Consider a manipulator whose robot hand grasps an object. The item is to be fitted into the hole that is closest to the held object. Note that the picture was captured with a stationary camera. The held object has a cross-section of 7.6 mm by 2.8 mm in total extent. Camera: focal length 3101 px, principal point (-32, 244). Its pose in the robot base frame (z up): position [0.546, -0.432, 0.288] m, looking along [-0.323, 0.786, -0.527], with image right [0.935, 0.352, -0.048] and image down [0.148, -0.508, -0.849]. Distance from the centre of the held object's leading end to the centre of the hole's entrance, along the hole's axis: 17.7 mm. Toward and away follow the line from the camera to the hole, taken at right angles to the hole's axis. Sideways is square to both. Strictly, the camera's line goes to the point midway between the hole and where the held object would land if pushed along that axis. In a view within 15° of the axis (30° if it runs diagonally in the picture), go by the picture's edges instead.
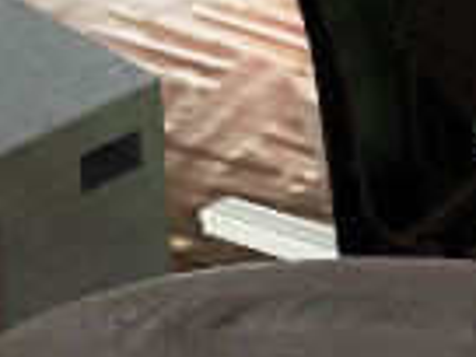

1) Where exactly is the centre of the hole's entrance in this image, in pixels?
(111, 160)
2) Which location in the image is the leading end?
(214, 213)
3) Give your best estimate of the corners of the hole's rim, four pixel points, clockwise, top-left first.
(79, 156), (140, 127), (142, 164), (81, 194)
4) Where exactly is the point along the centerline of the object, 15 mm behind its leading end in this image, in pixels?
(287, 237)
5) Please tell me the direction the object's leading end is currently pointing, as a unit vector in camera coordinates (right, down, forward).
[-0.58, -0.22, 0.78]
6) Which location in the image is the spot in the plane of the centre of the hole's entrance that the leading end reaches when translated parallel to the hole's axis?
(131, 164)
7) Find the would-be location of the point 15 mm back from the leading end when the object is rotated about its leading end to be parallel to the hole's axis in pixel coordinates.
(289, 257)
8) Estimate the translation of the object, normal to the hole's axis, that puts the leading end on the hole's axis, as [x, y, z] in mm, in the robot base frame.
[-1.9, -3.0, 2.0]
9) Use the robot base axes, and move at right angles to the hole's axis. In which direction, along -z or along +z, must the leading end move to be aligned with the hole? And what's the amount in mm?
+z, 2.0 mm
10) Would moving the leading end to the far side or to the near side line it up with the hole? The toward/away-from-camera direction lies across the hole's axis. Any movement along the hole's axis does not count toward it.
near side
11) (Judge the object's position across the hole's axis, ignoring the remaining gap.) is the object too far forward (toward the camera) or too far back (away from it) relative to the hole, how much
too far back, 3.9 mm
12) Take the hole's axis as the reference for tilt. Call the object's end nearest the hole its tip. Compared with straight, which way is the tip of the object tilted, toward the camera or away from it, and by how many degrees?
Away from the camera, 8°
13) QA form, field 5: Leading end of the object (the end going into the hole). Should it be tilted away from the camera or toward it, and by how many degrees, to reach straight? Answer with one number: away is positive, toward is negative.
-8°
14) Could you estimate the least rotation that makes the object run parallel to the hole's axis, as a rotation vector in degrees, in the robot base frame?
[6, 10, 0]
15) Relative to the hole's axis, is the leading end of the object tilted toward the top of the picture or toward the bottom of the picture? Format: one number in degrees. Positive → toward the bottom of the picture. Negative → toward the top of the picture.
9
